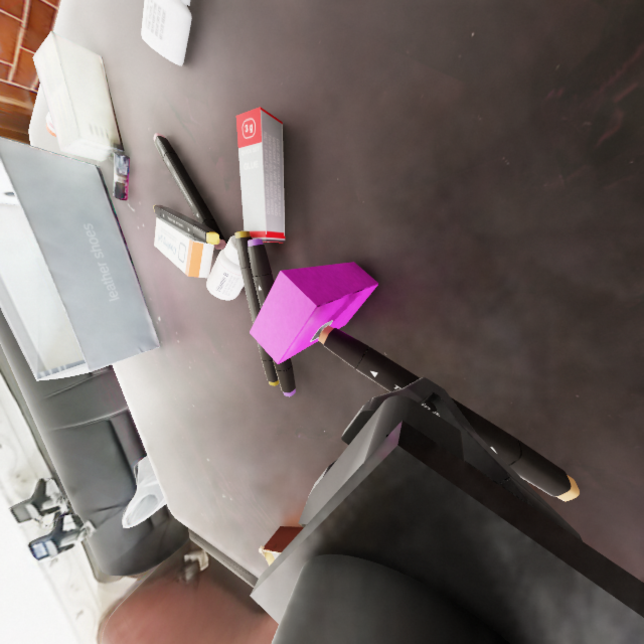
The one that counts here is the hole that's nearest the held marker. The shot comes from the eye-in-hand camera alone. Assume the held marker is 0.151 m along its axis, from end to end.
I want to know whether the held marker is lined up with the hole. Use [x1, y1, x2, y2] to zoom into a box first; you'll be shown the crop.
[290, 280, 410, 400]
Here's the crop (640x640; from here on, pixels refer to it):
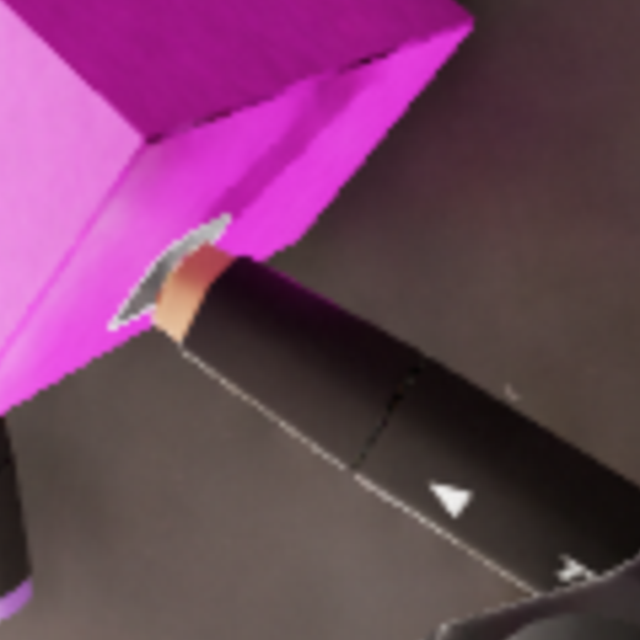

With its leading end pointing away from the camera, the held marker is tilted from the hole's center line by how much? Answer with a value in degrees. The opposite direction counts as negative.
0

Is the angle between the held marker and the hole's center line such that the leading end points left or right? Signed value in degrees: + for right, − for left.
-12

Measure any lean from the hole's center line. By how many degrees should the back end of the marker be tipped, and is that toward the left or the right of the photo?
12°, toward the left.

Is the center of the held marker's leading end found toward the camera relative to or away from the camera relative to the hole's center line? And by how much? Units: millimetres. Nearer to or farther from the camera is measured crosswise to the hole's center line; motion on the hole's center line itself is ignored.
Hard to tell from this view: probably between 8.0 mm toward and 6.0 mm away. A closer look or another angle would help.
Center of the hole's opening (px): [171, 271]
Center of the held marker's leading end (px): [176, 278]
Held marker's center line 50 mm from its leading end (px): [541, 510]
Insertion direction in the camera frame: [-0.69, -0.68, 0.23]
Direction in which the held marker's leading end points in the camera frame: [-0.82, -0.52, 0.23]
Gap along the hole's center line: 1.8 mm
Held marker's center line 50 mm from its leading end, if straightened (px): [482, 584]
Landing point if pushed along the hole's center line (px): [166, 268]
